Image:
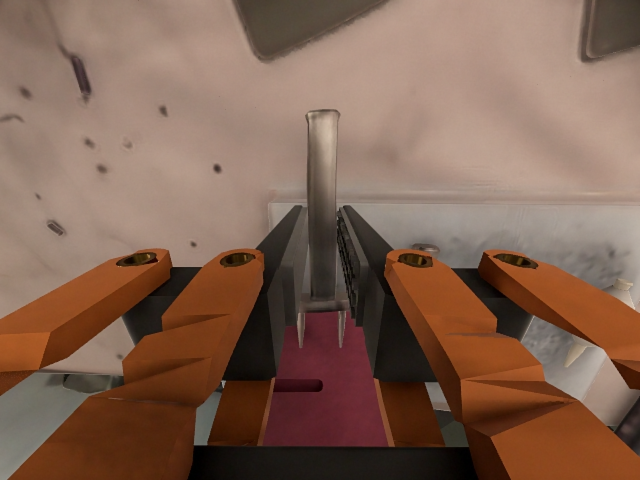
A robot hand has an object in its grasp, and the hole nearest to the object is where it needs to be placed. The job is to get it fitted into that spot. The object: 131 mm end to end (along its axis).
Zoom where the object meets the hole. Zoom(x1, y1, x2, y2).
zoom(210, 200, 450, 440)
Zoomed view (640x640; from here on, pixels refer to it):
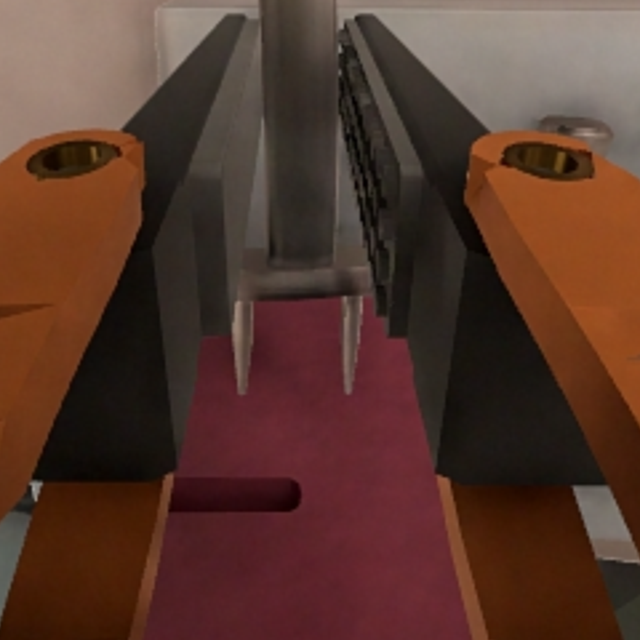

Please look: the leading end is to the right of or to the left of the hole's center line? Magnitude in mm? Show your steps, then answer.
Leading end at [295, 392], hole at [228, 495]
Gap along the axis ≈ 9.6 mm
Pushed straight in, it lands at [294, 425]
Its miss has a component of 67.5 px to the right
Scale that way ≈ 4.54 px/mm
Offset = 67.5 / 4.54 = 14.9 mm
Final answer: Right, 14.9 mm

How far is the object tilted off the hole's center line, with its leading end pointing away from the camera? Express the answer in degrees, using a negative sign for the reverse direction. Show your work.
Leading end at [295, 392]
50 mm back along its center line: [294, 185]
If it were straight, that would be at [296, 197]
The difference has a component of 13.3 px further from the camera
At about 2.23 px/mm, that's 13.3 / 2.23 = 6.0 mm
Its back end leans asin(6.0 / 50) = 7° that way, so its leading end points nearer to the camera
Final answer: -7

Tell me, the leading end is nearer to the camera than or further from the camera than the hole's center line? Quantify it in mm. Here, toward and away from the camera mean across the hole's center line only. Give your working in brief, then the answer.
Leading end at [295, 392], hole at [228, 495]
Gap along the axis ≈ 9.6 mm
Pushed straight in, it lands at [294, 425]
Its miss has a component of 65.8 px further from the camera
Scale that way ≈ 4.18 px/mm
Offset = 65.8 / 4.18 = 15.7 mm
Final answer: Further, 15.7 mm
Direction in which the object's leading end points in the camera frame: [0.00, 0.98, 0.19]
